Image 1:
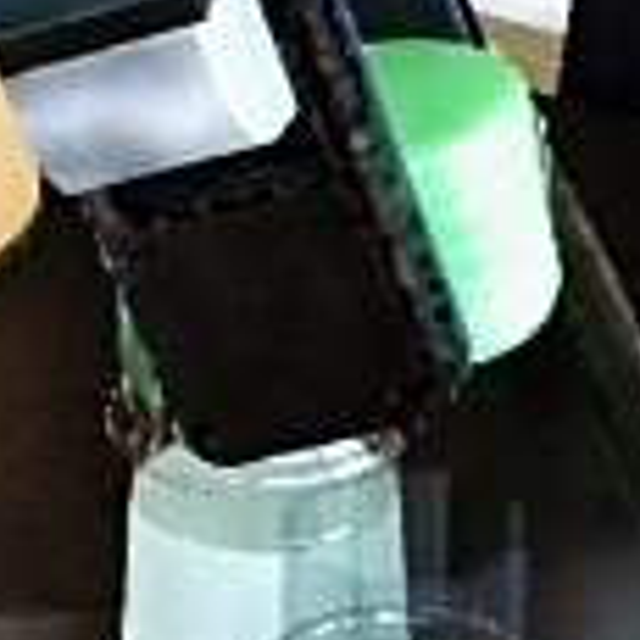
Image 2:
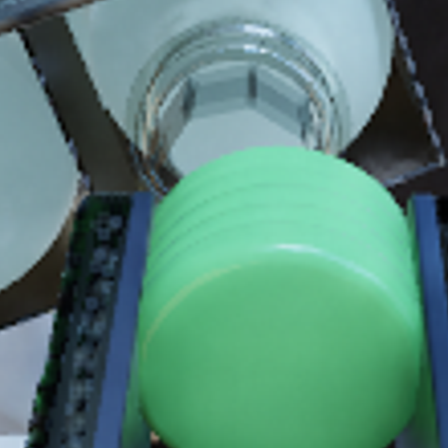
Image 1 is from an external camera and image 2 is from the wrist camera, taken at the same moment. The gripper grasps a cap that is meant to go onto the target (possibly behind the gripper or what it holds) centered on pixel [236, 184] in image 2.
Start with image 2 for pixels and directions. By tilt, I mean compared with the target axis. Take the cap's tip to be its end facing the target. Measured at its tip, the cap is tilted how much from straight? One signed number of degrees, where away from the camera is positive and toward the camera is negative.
-9.8°
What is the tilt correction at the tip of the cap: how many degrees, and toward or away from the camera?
9.8° away from the camera
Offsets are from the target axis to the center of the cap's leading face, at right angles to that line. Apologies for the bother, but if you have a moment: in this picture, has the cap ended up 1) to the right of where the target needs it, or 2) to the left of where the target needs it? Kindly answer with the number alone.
1
